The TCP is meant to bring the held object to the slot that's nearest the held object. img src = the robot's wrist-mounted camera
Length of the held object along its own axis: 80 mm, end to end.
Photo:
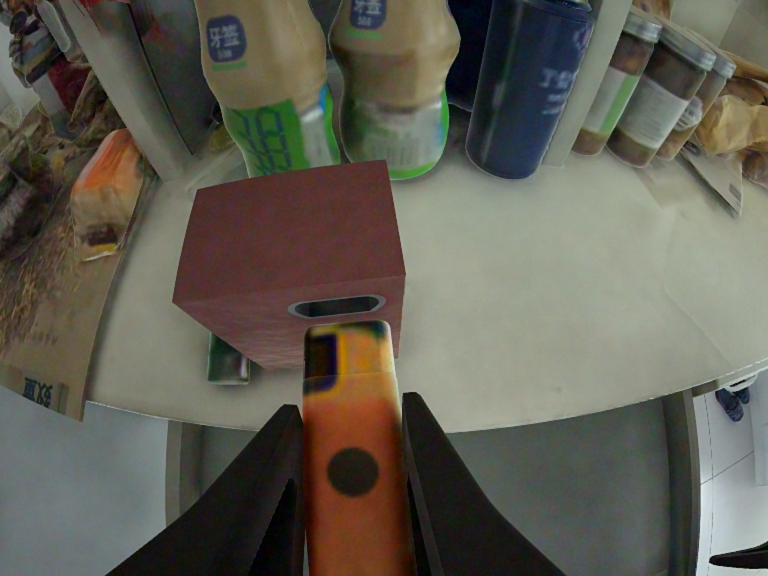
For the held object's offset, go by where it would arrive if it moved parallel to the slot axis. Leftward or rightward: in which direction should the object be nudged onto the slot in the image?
Leftward
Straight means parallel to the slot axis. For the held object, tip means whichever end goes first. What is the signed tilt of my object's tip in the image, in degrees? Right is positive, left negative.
2.0°
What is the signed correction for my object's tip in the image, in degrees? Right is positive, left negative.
-2.0°
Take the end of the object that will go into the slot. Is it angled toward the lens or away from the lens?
Away from the lens
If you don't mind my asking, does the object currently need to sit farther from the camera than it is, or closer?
farther
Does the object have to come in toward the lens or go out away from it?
out
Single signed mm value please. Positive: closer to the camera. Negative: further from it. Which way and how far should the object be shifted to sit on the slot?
-2.4
